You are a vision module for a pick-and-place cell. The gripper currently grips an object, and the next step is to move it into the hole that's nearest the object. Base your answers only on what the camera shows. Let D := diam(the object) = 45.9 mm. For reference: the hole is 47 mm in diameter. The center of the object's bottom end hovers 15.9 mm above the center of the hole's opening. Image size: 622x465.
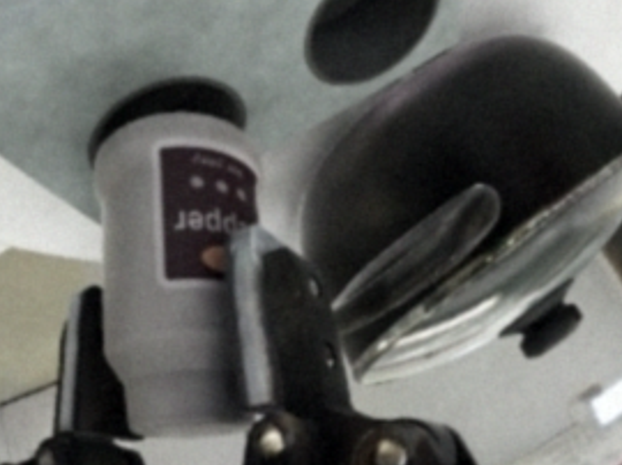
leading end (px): [178, 167]
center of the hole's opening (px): [169, 140]
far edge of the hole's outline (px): [185, 180]
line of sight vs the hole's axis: 51°
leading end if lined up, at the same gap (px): [185, 180]
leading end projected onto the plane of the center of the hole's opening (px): [161, 126]

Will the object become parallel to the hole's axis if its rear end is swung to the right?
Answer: yes

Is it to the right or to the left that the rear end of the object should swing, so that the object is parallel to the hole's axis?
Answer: right

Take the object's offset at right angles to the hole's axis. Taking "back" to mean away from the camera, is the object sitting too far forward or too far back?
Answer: too far forward

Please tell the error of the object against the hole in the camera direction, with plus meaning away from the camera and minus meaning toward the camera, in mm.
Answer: -7.5 mm

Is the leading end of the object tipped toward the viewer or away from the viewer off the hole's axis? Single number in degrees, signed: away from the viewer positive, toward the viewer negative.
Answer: +4

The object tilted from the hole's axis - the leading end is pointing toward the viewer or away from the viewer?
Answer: away
